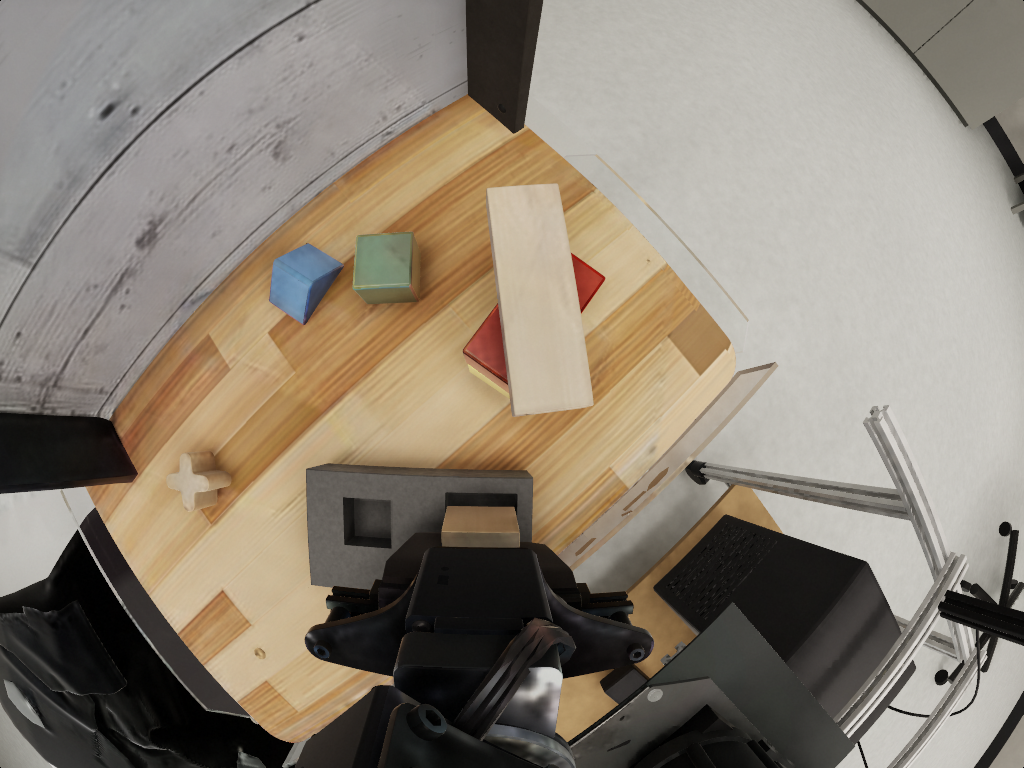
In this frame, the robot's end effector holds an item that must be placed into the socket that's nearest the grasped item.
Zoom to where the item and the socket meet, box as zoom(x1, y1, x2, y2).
zoom(420, 460, 560, 600)
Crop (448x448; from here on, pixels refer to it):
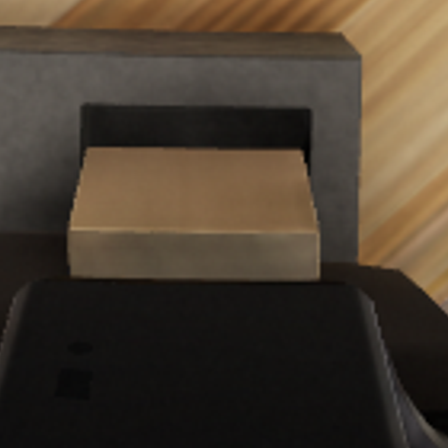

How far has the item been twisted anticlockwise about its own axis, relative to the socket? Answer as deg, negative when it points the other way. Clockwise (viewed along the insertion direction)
0

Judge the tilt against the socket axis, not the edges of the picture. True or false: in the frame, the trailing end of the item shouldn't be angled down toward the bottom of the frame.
True

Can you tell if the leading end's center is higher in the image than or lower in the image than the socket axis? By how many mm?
3 mm lower

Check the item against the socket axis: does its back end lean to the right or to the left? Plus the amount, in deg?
0 deg
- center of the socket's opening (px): (195, 218)
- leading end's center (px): (193, 245)
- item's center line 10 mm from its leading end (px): (193, 274)
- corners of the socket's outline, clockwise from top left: (80, 103), (312, 107), (308, 327), (80, 323)
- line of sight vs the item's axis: 23 deg

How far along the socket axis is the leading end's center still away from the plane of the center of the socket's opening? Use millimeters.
Hard to tell from nearly end-on: roughly 0 to 17 mm. A side view would settle it.
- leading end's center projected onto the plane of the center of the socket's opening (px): (194, 239)
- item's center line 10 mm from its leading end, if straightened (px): (193, 264)
